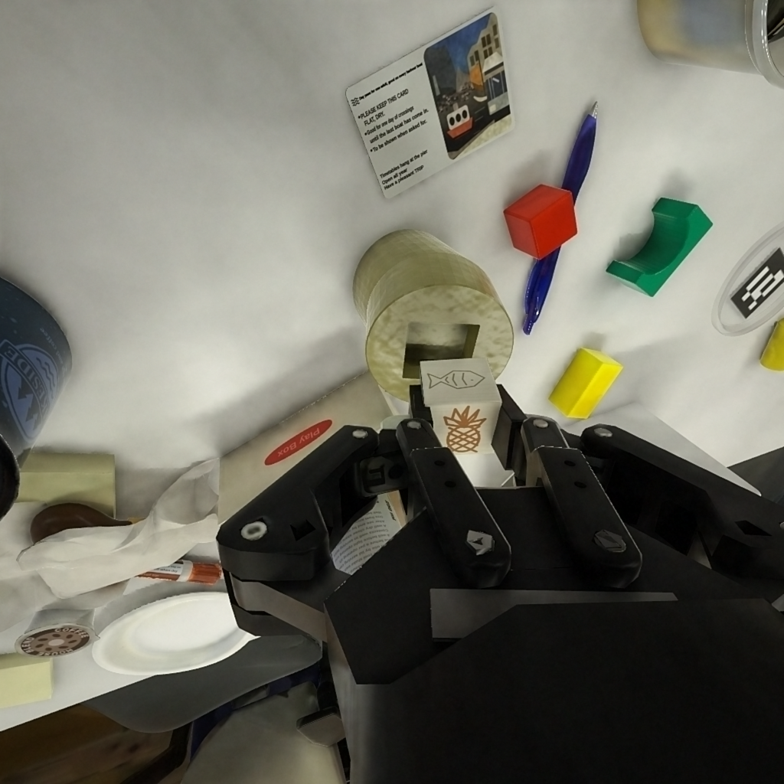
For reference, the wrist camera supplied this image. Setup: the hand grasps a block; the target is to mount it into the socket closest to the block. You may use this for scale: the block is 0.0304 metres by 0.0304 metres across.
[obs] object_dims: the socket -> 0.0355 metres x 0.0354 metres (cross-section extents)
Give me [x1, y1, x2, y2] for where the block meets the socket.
[350, 280, 550, 480]
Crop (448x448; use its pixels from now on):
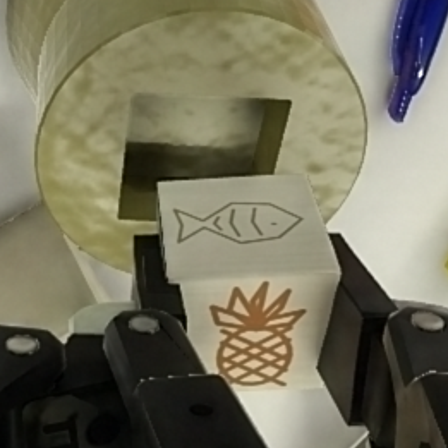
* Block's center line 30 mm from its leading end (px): (250, 334)
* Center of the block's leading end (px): (228, 235)
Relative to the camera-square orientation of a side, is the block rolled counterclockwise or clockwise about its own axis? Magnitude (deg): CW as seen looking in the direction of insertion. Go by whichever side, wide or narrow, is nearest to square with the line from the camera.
Clockwise, 11.1 degrees
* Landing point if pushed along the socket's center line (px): (214, 171)
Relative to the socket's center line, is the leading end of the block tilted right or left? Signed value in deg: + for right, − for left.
+0.4
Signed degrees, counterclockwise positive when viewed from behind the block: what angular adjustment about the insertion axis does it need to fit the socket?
-7.7
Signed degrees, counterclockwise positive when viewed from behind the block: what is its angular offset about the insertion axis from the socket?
+7.7
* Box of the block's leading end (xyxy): [155, 171, 307, 292]
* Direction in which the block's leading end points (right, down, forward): [-0.01, -0.62, 0.78]
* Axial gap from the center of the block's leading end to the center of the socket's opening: 22.7 mm
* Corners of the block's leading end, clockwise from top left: (155, 180), (307, 171), (295, 285), (158, 292)
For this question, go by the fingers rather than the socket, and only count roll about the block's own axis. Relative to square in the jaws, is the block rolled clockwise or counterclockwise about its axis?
Counterclockwise
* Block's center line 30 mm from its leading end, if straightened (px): (252, 340)
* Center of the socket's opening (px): (200, 163)
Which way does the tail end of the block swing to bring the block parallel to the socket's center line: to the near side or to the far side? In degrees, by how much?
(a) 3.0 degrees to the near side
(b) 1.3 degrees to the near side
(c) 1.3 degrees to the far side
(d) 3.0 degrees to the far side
d
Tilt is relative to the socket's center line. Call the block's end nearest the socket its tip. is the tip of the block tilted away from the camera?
yes
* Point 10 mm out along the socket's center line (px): (205, 189)
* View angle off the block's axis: 38.6 degrees
